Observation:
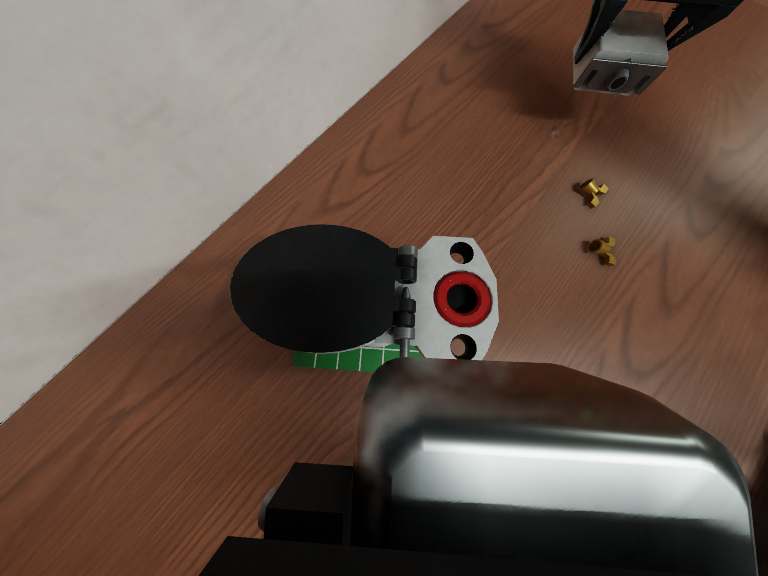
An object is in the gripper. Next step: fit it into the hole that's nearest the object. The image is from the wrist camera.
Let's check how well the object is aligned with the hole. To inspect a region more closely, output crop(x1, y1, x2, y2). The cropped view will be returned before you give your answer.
crop(350, 230, 450, 330)
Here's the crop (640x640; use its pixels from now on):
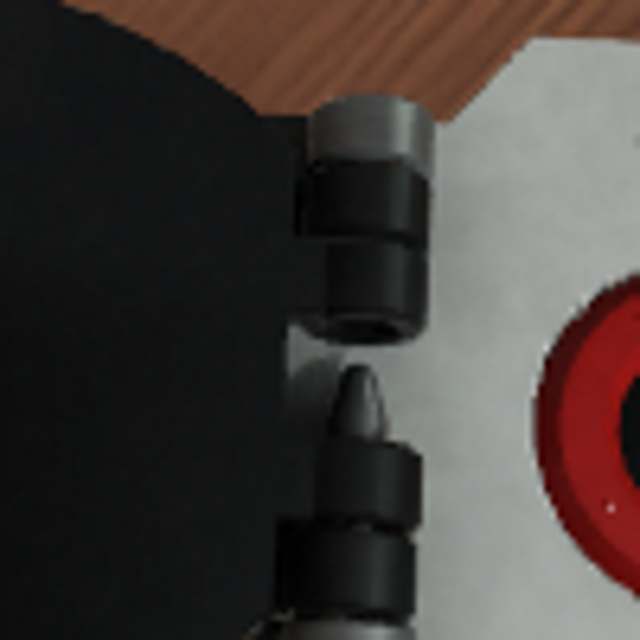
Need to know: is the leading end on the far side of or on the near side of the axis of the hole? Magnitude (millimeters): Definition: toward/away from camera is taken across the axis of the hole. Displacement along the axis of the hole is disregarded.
Can't tell exactly from this view: somewhere between 5.0 mm to the near side and 5.0 mm to the far side. I'd look again from closer, or from another side.
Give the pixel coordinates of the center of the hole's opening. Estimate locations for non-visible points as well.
x=361, y=331
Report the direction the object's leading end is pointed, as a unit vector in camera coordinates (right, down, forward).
[0.05, -0.97, 0.24]
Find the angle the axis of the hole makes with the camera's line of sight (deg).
75
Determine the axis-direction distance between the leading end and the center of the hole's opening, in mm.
2.9
